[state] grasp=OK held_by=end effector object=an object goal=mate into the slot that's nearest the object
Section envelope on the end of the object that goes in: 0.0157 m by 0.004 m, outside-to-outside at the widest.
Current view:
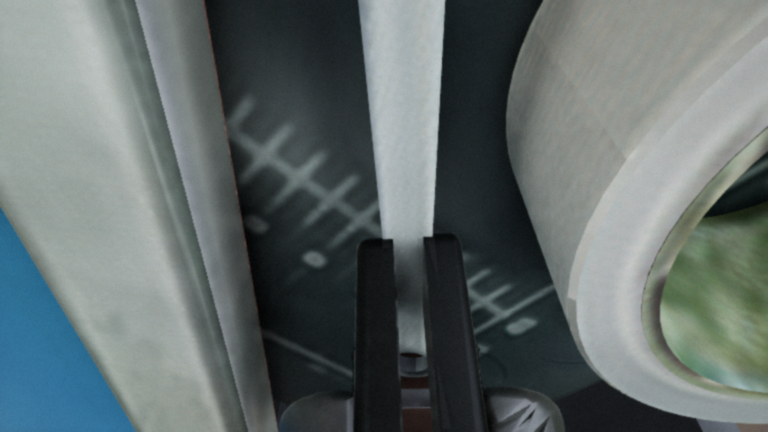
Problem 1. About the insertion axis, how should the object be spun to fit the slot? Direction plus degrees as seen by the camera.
CCW 6°
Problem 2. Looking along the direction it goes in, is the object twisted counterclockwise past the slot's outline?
No.
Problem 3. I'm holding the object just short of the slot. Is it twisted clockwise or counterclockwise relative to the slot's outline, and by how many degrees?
Clockwise, 6 degrees.
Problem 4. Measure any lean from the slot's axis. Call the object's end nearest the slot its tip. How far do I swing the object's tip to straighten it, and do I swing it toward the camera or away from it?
6°, toward the camera
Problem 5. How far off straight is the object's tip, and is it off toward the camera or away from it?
6°, away from the camera
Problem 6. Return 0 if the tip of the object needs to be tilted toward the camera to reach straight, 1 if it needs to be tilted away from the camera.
0
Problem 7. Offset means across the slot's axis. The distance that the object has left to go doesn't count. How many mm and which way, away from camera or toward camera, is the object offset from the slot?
7 mm away from the camera.
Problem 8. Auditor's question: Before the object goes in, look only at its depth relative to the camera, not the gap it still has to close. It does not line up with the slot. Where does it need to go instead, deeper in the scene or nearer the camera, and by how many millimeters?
Nearer the camera, 7 mm
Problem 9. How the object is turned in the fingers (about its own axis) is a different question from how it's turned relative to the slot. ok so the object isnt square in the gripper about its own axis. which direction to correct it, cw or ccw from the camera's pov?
ccw
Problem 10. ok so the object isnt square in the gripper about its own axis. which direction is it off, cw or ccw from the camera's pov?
cw
